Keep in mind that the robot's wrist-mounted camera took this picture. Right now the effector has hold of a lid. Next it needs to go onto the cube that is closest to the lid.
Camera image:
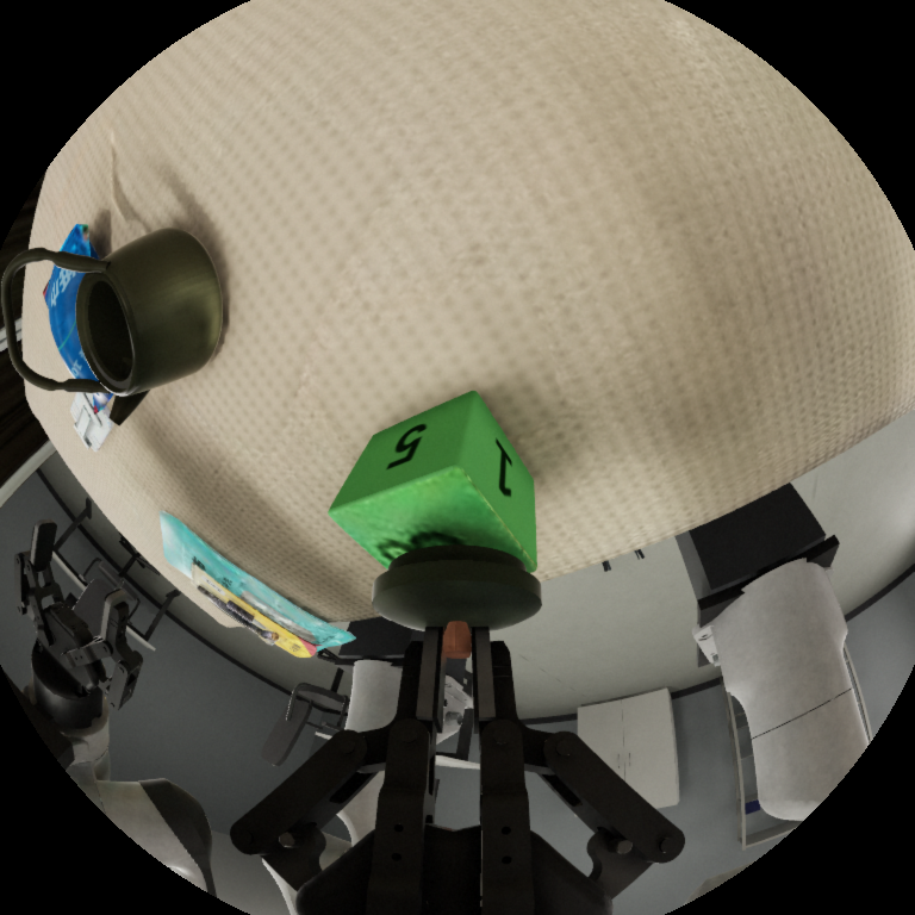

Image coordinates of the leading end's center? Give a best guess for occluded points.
(457, 577)
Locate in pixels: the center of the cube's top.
(431, 546)
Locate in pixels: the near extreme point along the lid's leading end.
(469, 545)
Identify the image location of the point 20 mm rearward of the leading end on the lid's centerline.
(456, 624)
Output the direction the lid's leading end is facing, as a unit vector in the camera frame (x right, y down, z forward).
[0.00, -0.73, 0.68]
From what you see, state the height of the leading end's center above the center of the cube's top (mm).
12.2 mm
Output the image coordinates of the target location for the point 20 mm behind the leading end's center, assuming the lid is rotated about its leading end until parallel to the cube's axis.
(449, 619)
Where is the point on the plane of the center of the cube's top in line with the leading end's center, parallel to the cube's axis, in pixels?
(461, 554)
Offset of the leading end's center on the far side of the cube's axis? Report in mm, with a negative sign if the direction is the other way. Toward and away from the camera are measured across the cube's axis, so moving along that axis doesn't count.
1.3
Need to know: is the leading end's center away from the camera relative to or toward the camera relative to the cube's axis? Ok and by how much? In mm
away, 1.3 mm
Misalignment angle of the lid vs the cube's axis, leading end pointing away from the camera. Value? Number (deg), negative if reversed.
-10
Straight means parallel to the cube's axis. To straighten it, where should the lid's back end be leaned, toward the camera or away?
It should be leaned toward the camera.
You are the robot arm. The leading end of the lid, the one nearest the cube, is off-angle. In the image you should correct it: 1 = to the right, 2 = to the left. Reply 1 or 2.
1
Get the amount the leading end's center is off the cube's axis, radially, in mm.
13.2 mm
